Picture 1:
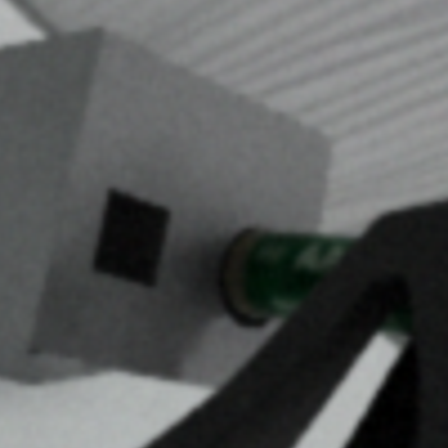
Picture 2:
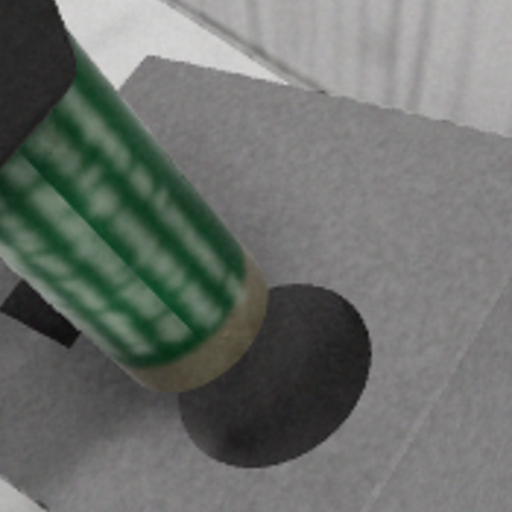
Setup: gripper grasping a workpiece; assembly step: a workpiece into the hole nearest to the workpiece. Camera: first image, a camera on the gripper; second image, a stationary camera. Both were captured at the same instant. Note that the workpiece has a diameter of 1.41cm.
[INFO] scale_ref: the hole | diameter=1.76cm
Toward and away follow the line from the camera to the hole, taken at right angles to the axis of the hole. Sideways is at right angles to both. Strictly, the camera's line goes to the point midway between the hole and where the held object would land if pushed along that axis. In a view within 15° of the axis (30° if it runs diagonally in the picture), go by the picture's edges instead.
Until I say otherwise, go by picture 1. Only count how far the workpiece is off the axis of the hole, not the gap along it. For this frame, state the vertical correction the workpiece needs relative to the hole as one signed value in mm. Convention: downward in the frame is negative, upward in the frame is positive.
-0.7 mm
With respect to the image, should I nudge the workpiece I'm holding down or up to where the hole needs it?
down
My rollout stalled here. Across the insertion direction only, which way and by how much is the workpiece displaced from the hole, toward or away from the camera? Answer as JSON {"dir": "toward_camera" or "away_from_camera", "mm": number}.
{"dir": "toward_camera", "mm": 5.7}
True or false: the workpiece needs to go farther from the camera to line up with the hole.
True
